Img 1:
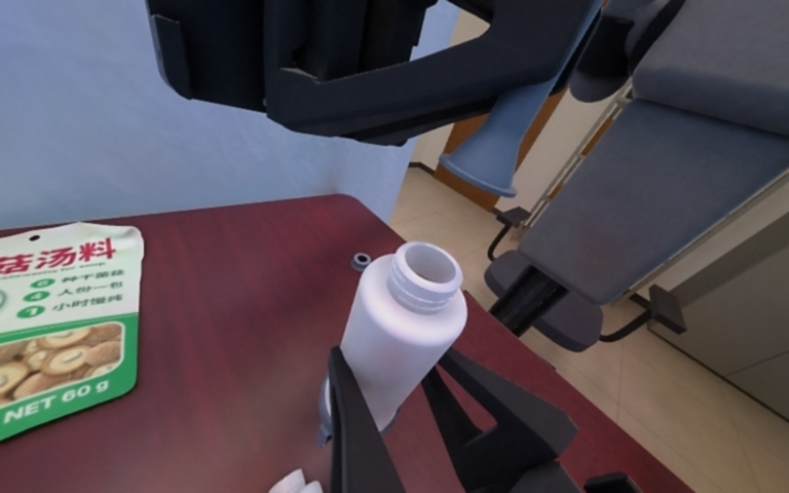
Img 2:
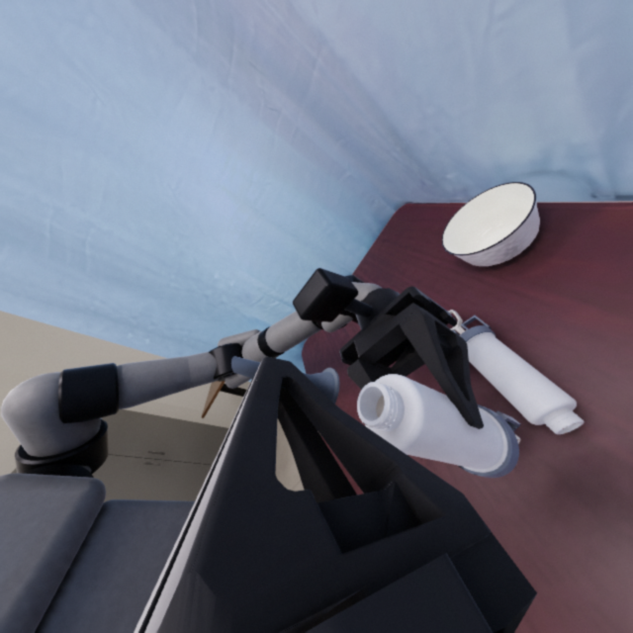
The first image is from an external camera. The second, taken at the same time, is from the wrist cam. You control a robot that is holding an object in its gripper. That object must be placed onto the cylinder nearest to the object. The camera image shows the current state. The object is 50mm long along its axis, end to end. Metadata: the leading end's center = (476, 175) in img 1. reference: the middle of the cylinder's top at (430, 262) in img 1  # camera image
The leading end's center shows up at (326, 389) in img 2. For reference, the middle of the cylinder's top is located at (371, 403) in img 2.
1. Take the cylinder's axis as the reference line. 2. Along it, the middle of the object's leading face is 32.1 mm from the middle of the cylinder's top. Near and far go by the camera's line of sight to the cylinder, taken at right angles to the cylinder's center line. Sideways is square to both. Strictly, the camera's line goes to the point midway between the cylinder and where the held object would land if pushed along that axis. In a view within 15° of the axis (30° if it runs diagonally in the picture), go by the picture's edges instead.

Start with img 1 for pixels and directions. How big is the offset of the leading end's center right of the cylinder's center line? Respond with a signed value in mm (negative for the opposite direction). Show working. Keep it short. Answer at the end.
Leading end at (476, 175), cylinder at (430, 262)
Gap along the axis ≈ 32.1 mm
Pushed straight on, it lands at (431, 261)
Its miss has a component of 0.2 px right
Scale that way ≈ 2.89 px/mm
Offset = 0.2 / 2.89 = 0.1 mm
Answer: 0.1
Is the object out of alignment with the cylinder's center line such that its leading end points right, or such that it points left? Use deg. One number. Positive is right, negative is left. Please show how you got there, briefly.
Leading end at (476, 175)
20 mm back along its center line: (525, 92)
If it were straight, that would be at (521, 90)
The difference has a component of 5.0 px right
At about 4.64 px/mm, that's 5.0 / 4.64 = 1.1 mm
Its back end leans asin(1.1 / 20) = 3° that way, so its leading end points left
Answer: -3
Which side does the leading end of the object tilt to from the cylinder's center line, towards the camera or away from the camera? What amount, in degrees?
Towards, 3°
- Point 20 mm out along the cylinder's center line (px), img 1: (455, 214)
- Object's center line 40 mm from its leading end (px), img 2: (251, 369)
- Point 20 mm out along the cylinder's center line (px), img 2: (345, 394)
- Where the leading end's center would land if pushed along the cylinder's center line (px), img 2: (370, 403)
